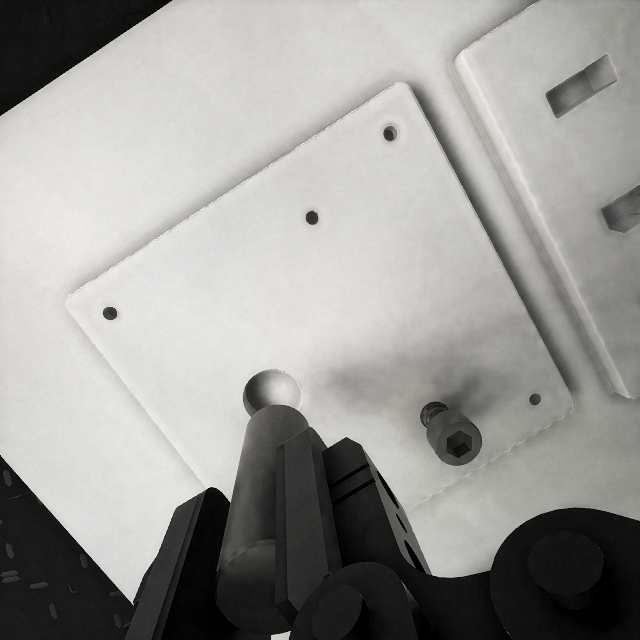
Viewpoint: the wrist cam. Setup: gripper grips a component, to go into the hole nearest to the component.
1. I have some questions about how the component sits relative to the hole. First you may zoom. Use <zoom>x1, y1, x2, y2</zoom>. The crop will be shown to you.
<zoom>90, 310, 420, 640</zoom>
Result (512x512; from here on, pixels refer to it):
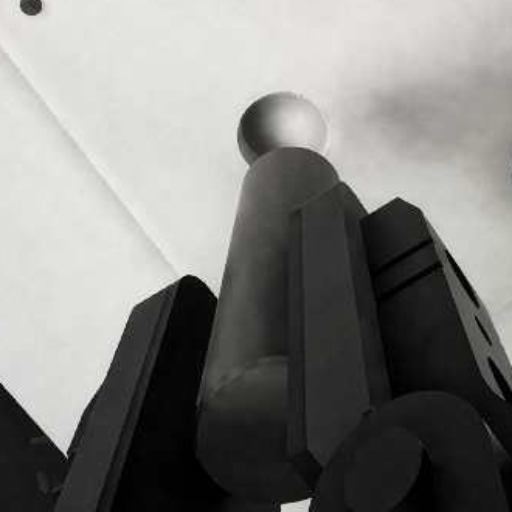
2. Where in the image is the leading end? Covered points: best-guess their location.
[291, 192]
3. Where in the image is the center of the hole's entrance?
[283, 136]
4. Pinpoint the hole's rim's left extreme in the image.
[237, 134]
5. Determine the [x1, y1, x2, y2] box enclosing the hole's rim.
[238, 92, 328, 178]
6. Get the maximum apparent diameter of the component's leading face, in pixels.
100 px
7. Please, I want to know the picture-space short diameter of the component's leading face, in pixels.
92 px
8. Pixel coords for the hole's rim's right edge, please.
[329, 137]
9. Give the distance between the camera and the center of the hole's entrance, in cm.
13.4 cm
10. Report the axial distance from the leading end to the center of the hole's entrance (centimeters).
2.05 cm
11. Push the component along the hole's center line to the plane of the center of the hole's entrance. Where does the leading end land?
[293, 144]
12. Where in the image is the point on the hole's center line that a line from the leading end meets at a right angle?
[280, 182]
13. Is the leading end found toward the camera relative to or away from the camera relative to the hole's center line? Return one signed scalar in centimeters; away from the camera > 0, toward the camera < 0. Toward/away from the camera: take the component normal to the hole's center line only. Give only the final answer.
+0.16
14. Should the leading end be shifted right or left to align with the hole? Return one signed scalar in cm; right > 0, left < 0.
-0.18
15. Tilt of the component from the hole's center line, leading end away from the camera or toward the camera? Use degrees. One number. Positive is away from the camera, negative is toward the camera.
-0.9
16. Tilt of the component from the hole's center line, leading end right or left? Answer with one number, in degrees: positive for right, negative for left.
+0.5
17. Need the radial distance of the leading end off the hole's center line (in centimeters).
0.24 cm
